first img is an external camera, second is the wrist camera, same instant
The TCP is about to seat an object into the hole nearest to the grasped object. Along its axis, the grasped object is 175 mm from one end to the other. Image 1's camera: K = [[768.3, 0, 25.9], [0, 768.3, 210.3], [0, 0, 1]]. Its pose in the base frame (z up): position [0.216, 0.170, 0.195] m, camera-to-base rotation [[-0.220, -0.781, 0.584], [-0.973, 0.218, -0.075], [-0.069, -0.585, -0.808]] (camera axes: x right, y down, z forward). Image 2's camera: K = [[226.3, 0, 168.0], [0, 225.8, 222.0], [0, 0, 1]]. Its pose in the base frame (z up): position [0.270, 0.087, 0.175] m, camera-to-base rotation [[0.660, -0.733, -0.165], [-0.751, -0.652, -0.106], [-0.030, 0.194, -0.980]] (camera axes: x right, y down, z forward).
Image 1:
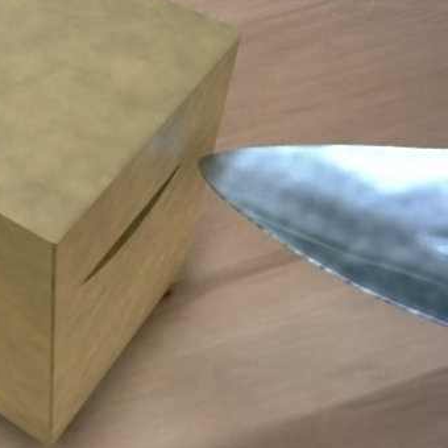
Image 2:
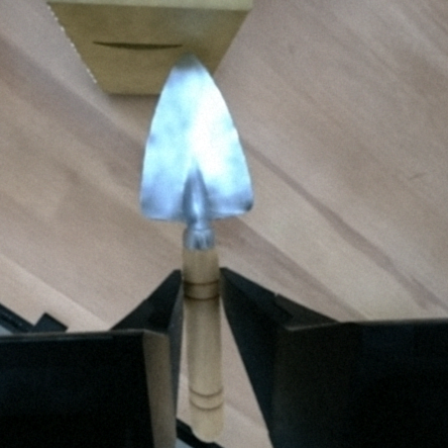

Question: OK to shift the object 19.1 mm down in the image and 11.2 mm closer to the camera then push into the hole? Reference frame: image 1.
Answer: Not yet. Swing the object's rear end 7° down in the image and 4° farther from the camera, pivoting on its leading end. Then make that move, and guide it straight in.
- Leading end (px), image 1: (198, 160)
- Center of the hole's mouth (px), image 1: (132, 227)
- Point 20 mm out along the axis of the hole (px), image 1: (218, 273)
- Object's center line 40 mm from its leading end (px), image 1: (388, 221)
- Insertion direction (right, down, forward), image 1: [-0.81, -0.44, 0.39]
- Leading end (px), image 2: (188, 51)
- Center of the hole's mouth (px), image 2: (138, 46)
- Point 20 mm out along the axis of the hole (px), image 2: (139, 95)
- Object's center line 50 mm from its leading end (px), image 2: (193, 167)
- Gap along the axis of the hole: 3.2 mm
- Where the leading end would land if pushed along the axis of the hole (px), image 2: (188, 43)
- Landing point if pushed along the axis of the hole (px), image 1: (185, 154)
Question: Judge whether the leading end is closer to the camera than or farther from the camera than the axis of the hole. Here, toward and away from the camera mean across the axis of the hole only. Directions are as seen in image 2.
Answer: Closer
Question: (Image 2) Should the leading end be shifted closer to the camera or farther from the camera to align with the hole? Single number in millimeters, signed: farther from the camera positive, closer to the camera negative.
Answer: 2.9
